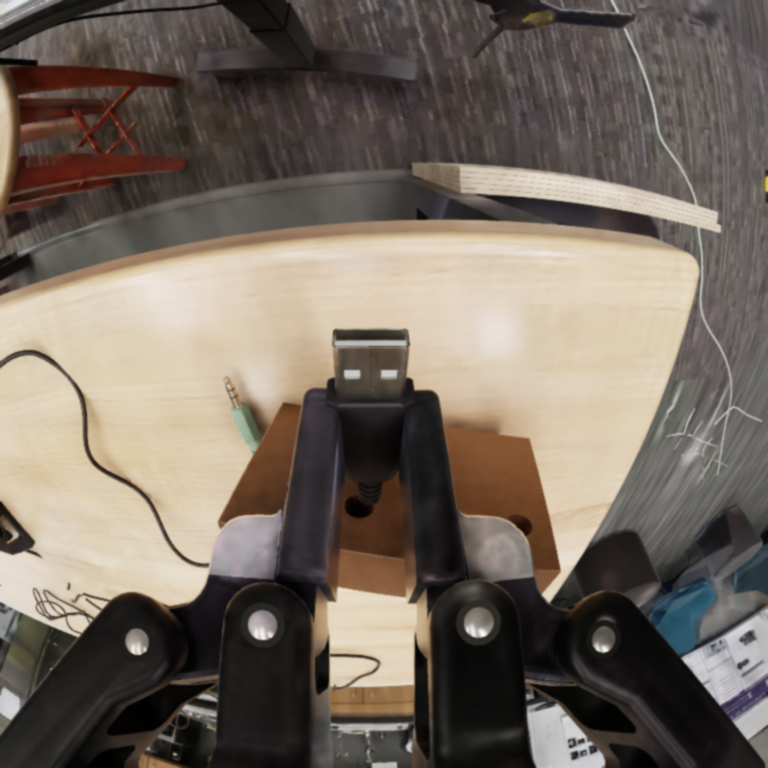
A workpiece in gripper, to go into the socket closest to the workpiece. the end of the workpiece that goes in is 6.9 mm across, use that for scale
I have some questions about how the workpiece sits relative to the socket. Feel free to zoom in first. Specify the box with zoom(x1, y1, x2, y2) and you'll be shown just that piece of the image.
zoom(270, 380, 490, 600)
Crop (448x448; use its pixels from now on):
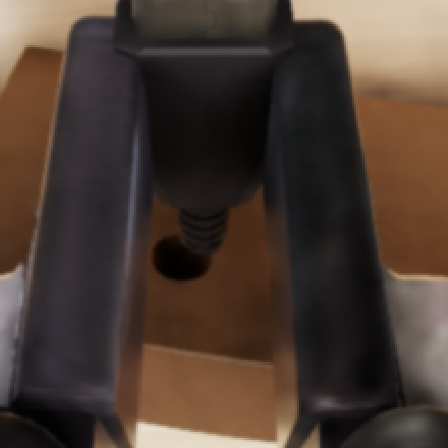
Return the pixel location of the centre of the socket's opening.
[181, 257]
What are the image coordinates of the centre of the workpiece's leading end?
[203, 235]
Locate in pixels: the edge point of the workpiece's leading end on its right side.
[226, 236]
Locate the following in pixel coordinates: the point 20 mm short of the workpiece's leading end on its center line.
[203, 161]
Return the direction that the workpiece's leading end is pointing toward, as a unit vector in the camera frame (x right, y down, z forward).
[-0.03, 0.66, 0.75]
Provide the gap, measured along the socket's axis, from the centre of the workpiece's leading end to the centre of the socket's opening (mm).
12.6
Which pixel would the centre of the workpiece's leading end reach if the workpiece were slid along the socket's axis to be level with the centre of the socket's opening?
[197, 289]
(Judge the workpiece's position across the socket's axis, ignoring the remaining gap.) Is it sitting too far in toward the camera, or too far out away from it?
Too far in toward the camera
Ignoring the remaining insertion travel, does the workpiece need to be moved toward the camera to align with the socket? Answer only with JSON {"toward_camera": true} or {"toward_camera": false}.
{"toward_camera": false}
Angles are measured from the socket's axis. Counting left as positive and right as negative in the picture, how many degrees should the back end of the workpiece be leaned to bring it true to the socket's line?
-3°
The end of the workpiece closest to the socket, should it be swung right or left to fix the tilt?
It should be swung left.
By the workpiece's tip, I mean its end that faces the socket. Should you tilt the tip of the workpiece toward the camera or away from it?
toward
